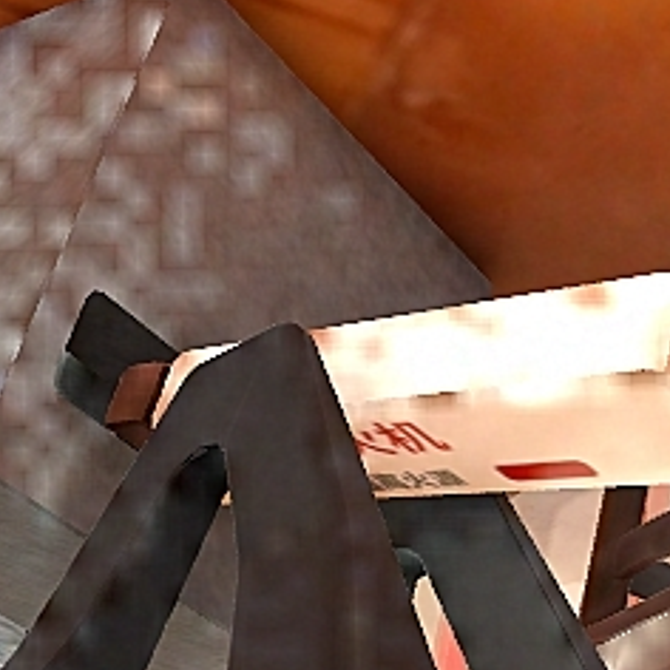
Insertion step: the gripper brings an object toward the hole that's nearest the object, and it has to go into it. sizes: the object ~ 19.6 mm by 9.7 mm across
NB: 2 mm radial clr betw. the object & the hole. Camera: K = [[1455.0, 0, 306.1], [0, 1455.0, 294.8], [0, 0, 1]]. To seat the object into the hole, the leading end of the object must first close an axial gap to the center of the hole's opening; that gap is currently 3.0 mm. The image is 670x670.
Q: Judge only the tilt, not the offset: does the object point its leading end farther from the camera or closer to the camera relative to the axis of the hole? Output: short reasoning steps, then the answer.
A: If it were straight, the object would be seen about 44° from end-on
It's seen about 39° from end-on
Its back end leans 44 - 39 = 5° closer to the camera, so its leading end points farther from the camera
Answer: Farther

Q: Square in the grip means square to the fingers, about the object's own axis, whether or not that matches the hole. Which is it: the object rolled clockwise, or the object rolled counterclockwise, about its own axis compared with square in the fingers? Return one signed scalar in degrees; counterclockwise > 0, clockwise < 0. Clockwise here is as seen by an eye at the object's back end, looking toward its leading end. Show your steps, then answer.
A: Across its leading end, its midline runs from (151, 472) to (178, 399)
Square in the fingers, that would run from (150, 471) to (179, 399)
So it's rolled about 1° counterclockwise
Answer: 1

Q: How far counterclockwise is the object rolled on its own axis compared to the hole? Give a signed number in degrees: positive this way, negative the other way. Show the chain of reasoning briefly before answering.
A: Across its leading end, its midline runs from (151, 472) to (178, 399)
Matched to the hole, that would run from (150, 471) to (179, 399)
So it's rolled about 1° counterclockwise
Answer: 1

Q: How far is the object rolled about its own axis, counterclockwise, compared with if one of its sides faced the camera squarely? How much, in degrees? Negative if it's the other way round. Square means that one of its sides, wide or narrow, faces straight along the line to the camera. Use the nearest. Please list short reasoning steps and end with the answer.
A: Across its leading end, its midline runs from (151, 472) to (178, 399)
Square to the camera, that would run from (168, 476) to (161, 394)
So it's rolled about 32° clockwise
Answer: -32

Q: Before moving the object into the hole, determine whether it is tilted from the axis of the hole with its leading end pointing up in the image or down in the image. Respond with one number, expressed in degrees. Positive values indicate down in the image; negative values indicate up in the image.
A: 1

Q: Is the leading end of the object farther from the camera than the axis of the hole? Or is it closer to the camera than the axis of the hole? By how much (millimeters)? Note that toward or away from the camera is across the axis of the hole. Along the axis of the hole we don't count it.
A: Farther, 0.2 mm

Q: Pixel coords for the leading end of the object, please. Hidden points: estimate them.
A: (165, 435)

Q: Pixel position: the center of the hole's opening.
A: (141, 387)

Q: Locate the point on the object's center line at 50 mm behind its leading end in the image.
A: (514, 398)

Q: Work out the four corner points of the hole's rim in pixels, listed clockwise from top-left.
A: (92, 283), (222, 388), (187, 488), (48, 387)

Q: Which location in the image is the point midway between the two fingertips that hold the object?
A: (330, 395)

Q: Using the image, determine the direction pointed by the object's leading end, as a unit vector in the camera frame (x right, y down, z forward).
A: [-0.70, 0.13, 0.70]

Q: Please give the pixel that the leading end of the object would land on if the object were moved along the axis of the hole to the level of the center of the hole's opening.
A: (147, 436)
